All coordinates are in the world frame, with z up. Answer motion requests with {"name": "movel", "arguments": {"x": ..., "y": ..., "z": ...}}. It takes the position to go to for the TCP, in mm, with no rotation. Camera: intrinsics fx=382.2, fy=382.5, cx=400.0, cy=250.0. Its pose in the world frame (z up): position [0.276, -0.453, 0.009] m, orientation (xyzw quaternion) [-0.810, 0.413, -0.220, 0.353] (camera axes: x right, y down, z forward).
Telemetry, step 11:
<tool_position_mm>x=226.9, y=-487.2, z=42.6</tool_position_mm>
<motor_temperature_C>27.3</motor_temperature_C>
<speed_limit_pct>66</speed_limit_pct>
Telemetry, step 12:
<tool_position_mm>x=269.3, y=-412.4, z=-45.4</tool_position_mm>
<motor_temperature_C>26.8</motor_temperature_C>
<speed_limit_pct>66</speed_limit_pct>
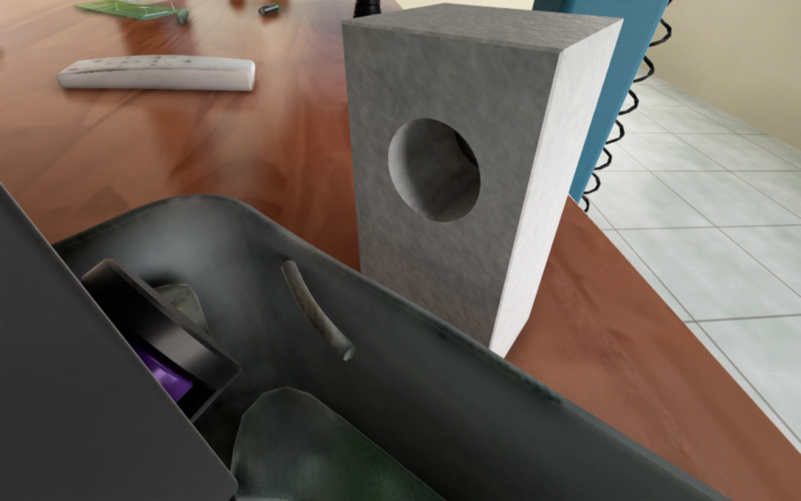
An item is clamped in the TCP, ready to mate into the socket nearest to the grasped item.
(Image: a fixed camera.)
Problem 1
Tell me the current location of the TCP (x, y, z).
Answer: x=269.3, y=-412.4, z=-45.4
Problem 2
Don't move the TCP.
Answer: {"name": "movel", "arguments": {"x": 269.3, "y": -412.4, "z": -45.4}}
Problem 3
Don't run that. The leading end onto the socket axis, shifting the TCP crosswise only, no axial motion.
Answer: {"name": "movel", "arguments": {"x": 269.2, "y": -415.2, "z": -47.3}}
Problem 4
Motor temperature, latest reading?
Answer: 26.8 C
